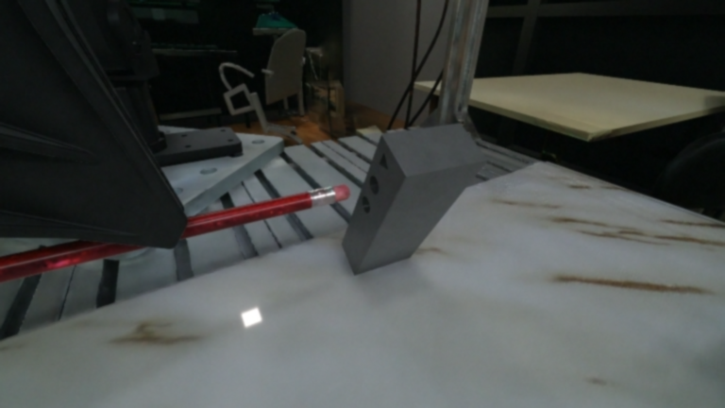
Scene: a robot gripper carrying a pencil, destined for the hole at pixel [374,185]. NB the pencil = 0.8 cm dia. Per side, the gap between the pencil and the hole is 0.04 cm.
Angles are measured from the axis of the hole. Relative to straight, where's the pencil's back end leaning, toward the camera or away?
It's leaning toward the camera.
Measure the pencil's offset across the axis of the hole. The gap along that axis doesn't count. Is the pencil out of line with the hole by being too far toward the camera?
No
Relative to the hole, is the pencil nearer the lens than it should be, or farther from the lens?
Farther
